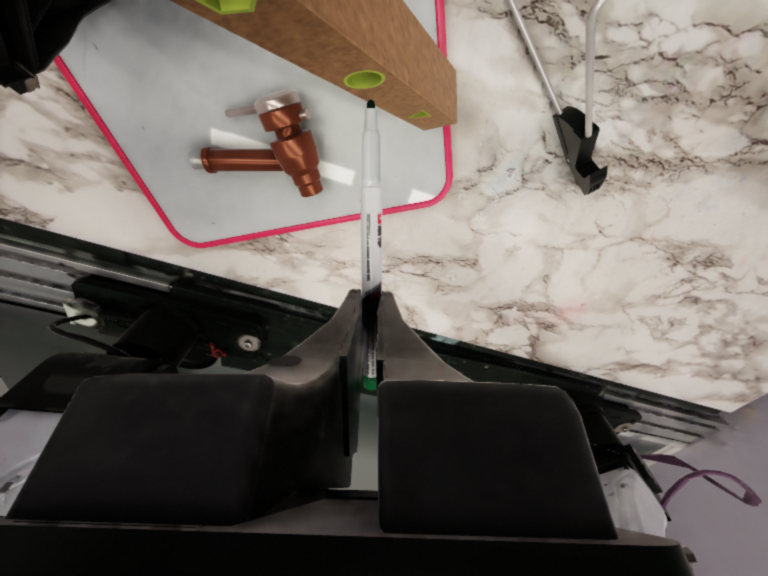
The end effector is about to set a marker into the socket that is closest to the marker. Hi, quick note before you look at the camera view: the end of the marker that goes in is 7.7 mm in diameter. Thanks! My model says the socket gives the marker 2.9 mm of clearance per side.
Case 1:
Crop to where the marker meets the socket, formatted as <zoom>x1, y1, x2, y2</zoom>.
<zoom>310, 50, 440, 180</zoom>
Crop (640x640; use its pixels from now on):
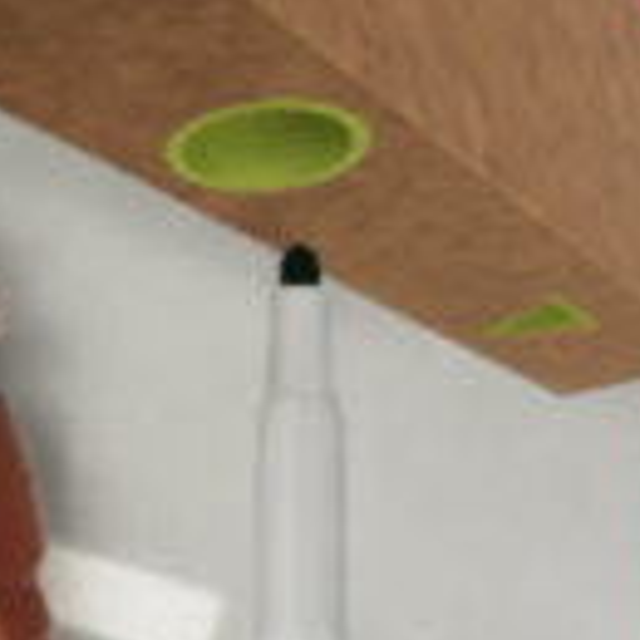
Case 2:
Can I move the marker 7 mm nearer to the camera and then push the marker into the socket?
Not yet. Tilt the marker's back end 5° to the right, pivoting on its leading end. Then make that move, and guide it straight in.
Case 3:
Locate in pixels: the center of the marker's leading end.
[299, 245]
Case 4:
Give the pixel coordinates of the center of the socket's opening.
[268, 148]
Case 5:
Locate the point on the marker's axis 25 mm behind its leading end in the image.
[301, 560]
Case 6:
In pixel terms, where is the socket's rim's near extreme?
[264, 109]
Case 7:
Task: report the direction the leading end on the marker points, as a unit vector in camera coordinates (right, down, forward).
[0.01, -0.97, -0.24]
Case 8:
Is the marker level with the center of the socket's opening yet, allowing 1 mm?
No
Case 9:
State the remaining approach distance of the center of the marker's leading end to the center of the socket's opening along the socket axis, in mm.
5 mm
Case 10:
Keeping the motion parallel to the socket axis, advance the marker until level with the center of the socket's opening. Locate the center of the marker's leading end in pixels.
[294, 184]
